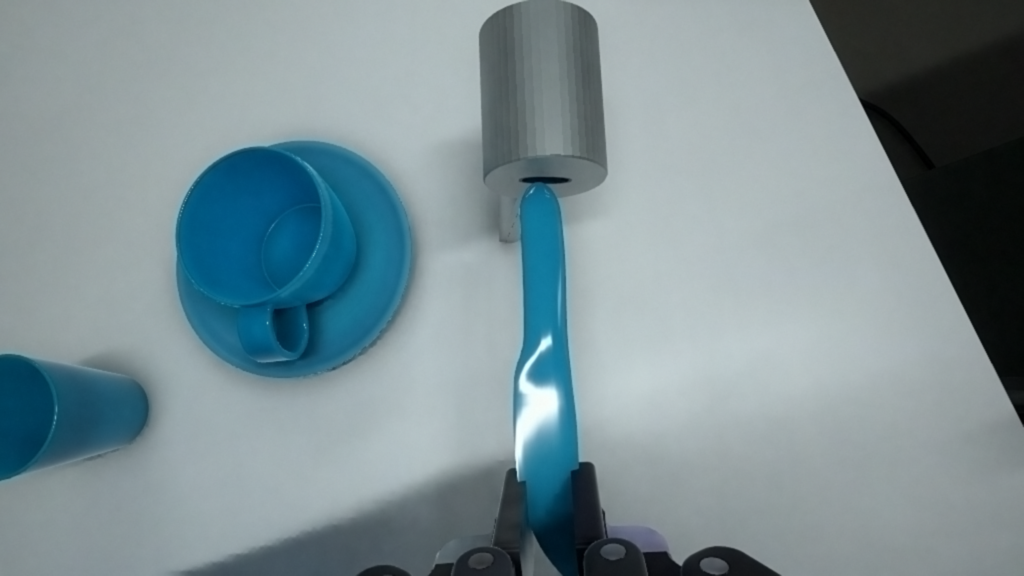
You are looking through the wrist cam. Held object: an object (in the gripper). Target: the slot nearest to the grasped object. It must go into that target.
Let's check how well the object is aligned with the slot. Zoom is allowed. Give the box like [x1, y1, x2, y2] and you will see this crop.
[410, 150, 650, 390]
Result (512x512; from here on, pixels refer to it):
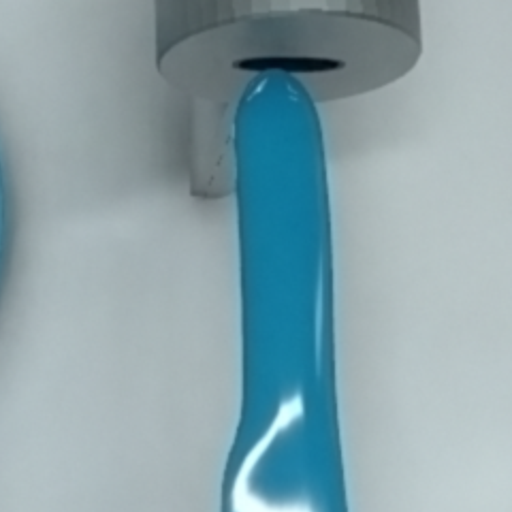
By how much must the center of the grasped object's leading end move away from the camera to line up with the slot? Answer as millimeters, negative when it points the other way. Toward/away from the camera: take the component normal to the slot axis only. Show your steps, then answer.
Leading end at [274, 71], slot at [288, 64]
Gap along the axis ≈ 2.5 mm
Pushed straight in, it lands at [273, 53]
Its miss has a component of 12.2 px closer to the camera
Scale that way ≈ 2.57 px/mm
Offset = 12.2 / 2.57 = 4.7 mm
=> +4.7
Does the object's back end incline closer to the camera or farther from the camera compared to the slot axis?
closer
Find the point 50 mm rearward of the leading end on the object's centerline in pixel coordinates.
[292, 449]
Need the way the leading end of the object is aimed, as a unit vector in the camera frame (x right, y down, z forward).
[-0.04, -0.98, 0.20]
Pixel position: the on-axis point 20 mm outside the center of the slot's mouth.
[296, 207]
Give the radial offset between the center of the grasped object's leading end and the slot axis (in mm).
5.2 mm
